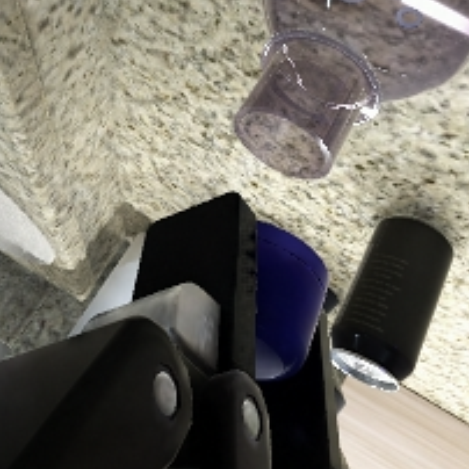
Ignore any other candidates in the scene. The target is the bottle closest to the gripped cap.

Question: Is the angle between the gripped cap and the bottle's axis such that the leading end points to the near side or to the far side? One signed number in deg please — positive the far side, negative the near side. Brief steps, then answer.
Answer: If it were straight, the gripped cap would be seen about 71° from end-on
It's seen about 60° from end-on
Its tail end leans 71 - 60 = 11° to the near side, so its leading end points to the far side
So: 11
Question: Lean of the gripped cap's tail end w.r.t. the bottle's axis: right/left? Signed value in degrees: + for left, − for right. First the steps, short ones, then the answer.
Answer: Leading end at (259, 261)
10 mm back along its center line: (244, 303)
If it were straight, that would be at (237, 303)
The difference has a component of 6.2 px right
At about 5.02 px/mm, that's 6.2 / 5.02 = 1.2 mm
Its tail end leans asin(1.2 / 10) = 7° that way, so its leading end points left
So: -7
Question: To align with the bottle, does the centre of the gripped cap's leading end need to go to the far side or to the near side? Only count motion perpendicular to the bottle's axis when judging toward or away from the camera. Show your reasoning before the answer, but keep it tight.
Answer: Leading end at (259, 261), bottle at (281, 144)
Gap along the axis ≈ 25.4 mm
Pushed straight on, it lands at (310, 168)
Its miss has a component of 6.6 px to the far side
Scale that way ≈ 2.11 px/mm
Offset = 6.6 / 2.11 = 3.1 mm
So: Near side
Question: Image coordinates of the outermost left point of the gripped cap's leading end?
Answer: (195, 232)
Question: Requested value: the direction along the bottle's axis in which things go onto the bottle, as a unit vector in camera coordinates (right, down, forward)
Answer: [0.47, -0.73, 0.50]
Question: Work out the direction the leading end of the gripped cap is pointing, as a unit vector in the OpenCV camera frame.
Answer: [0.31, -0.67, 0.68]
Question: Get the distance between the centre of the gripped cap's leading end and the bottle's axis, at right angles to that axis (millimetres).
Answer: 9.1 mm
